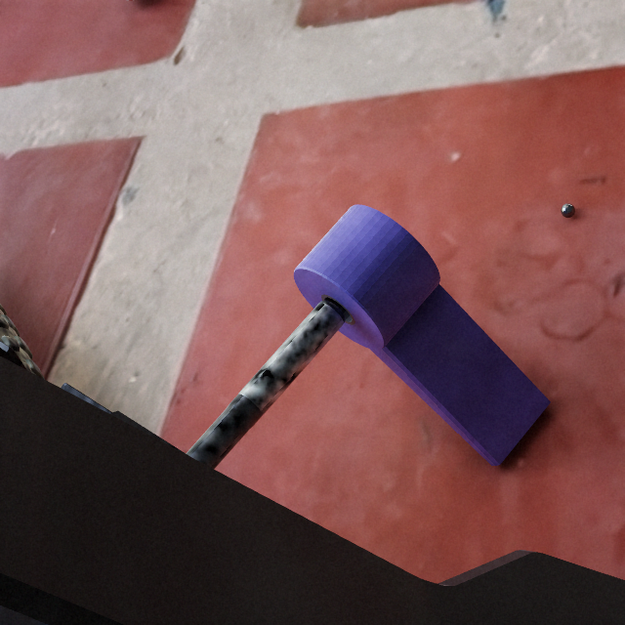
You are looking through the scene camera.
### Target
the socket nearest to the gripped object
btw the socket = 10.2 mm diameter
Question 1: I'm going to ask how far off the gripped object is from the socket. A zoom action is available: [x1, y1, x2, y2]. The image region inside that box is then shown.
[230, 270, 370, 410]
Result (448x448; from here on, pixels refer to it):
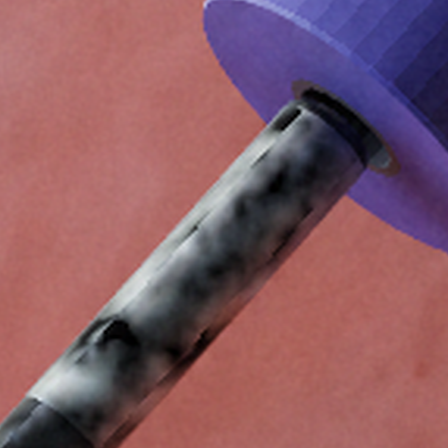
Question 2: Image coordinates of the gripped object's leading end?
(335, 127)
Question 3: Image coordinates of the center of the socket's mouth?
(345, 128)
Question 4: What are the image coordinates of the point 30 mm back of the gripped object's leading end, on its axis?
(119, 369)
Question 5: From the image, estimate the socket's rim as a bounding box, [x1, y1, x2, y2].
[301, 88, 390, 167]
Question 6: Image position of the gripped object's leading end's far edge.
(325, 138)
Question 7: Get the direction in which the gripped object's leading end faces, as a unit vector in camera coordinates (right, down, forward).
[0.64, -0.71, 0.29]
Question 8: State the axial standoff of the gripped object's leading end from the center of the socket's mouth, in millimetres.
1.2 mm
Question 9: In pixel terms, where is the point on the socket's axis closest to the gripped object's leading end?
(337, 137)
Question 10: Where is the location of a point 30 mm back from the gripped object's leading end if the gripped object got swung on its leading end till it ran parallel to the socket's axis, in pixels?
(119, 370)
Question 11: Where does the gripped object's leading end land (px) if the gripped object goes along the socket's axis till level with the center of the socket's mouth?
(344, 117)
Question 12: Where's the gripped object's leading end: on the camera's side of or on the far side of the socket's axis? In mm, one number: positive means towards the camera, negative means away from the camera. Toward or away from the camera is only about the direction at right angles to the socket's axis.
2.1
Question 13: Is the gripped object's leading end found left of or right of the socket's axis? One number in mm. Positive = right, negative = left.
-0.7
